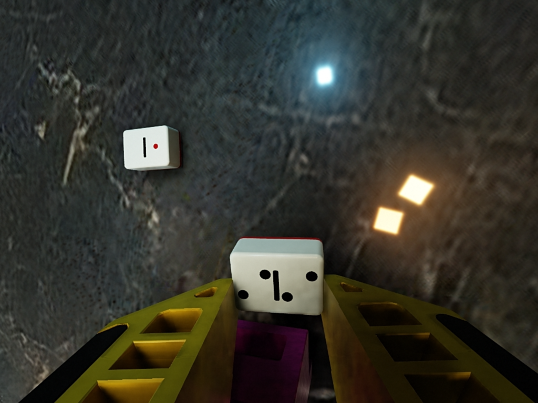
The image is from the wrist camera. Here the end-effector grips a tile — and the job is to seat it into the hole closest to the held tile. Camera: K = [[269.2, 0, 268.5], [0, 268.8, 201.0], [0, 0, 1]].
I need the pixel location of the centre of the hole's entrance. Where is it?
(249, 341)
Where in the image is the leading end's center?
(280, 301)
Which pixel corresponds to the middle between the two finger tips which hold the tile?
(278, 288)
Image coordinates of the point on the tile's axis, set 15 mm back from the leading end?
(278, 263)
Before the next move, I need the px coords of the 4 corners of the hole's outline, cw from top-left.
(224, 325), (288, 335), (280, 361), (209, 348)
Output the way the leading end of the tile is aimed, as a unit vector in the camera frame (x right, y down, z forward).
[0.05, 0.95, 0.30]
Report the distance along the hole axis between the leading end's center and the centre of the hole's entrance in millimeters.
27.5 mm
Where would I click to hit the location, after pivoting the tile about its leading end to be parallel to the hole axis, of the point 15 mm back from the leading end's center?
(278, 261)
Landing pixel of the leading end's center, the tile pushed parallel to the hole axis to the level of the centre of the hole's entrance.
(282, 367)
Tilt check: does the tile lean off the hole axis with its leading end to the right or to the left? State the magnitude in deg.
1° right
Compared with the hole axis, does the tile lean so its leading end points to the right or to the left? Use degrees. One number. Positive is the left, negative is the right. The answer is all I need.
-1
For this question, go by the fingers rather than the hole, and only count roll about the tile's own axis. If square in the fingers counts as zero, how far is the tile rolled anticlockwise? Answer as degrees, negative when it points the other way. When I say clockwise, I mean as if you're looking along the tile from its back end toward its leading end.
-8
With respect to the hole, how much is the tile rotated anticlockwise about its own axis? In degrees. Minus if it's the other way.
6
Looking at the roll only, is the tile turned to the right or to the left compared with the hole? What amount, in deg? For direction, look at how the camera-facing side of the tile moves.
6° right
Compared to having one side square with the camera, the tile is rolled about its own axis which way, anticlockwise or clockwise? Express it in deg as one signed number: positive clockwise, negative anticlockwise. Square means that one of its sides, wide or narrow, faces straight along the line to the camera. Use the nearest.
8
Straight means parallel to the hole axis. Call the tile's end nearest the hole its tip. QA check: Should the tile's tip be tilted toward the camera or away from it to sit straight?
The tip should be tilted 5° toward the camera.
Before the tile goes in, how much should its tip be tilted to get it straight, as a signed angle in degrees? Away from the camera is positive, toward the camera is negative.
-5°
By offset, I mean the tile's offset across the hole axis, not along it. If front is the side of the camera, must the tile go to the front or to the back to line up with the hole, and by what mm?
To the back, 14.2 mm.
